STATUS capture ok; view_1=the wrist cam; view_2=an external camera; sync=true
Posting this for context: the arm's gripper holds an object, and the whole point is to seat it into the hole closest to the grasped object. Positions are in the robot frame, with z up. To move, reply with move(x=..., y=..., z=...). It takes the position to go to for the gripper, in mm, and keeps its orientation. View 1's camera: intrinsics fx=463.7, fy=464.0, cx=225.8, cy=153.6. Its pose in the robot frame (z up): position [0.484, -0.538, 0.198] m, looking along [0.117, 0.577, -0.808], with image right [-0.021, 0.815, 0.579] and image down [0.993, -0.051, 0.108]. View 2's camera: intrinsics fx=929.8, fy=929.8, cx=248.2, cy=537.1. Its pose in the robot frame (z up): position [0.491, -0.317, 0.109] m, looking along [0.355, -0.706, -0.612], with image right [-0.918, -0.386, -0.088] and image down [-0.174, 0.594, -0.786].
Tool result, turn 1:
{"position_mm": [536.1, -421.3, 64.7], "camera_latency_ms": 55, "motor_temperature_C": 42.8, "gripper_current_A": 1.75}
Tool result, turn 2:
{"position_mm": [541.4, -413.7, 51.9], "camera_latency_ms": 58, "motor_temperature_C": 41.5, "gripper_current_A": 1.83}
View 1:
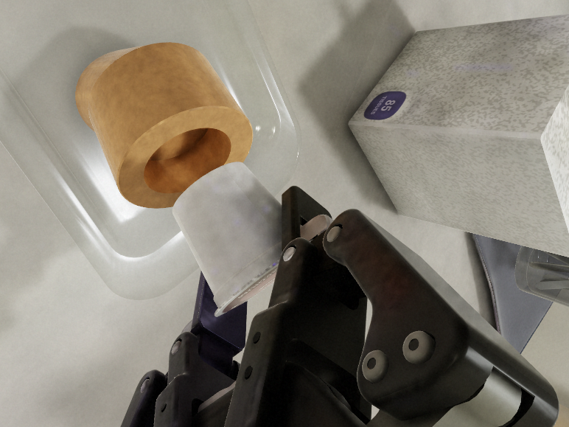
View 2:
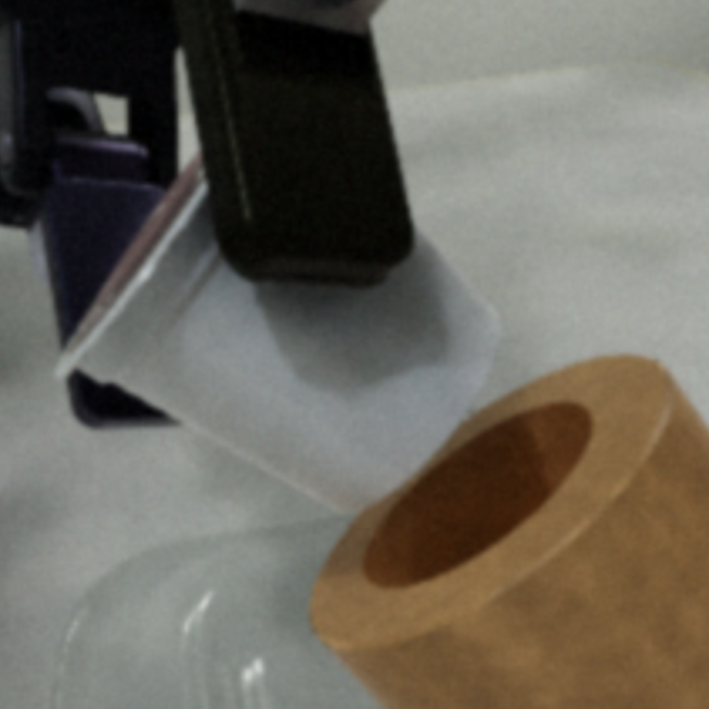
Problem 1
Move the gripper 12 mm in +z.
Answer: move(x=541.4, y=-413.7, z=63.9)
